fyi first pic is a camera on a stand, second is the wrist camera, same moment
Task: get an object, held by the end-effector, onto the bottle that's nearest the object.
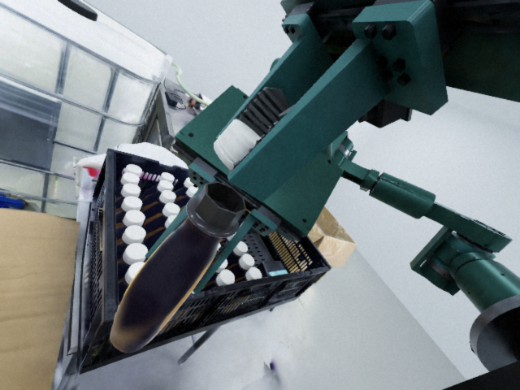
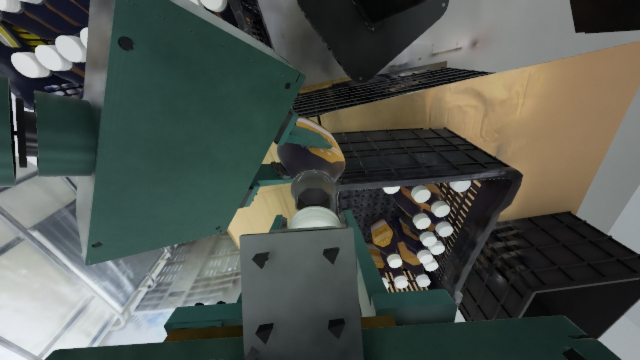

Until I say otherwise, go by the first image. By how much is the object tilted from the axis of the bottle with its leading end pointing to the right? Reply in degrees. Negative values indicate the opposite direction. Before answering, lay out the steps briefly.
Leading end at x=238, y=164
10 mm back along its center line: x=249, y=152
If it were straight, that would be at x=247, y=151
The difference has a component of 2.6 px to the right
At about 1.75 px/mm, that's 2.6 / 1.75 = 1.5 mm
Its rear end leans asin(1.5 / 10) = 9° that way, so its leading end points to the left
=> -9

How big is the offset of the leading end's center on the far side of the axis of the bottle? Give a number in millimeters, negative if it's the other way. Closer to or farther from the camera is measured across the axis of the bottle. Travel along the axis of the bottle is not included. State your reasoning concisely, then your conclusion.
The first image: leading end at x=238, y=164, bottle at x=226, y=196
The second image: leading end at x=314, y=228, bottle at x=314, y=202
Let g be the gap along the axis, d the offset away from the first image's camera, and s the offset to the right in the first image
s ≈ -5.0 mm
In the first image it looks 19.7 mm out along the axis: 0.87 g + 0.49 d + 0.01 s = 19.7
In the second image it looks 0.0 mm across the axis (right is positive): -0.91 d + 0.41 s = 0.0
Solving: g = 24.0 mm, d = -2.3 mm
=> -2.3
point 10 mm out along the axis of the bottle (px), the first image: x=234, y=185
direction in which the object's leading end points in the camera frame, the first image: [-0.68, 0.66, 0.31]
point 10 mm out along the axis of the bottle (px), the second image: x=314, y=210
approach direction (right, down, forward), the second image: [-0.04, -0.51, 0.86]
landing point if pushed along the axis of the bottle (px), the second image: x=314, y=207
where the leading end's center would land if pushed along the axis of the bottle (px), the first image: x=219, y=193

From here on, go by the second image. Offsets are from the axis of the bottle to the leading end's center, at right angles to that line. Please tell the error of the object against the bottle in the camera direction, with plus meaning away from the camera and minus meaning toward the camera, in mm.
+5.4 mm

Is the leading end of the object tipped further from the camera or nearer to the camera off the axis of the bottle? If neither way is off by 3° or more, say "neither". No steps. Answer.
further

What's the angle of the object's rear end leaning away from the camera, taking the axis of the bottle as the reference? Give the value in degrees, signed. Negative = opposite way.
-10
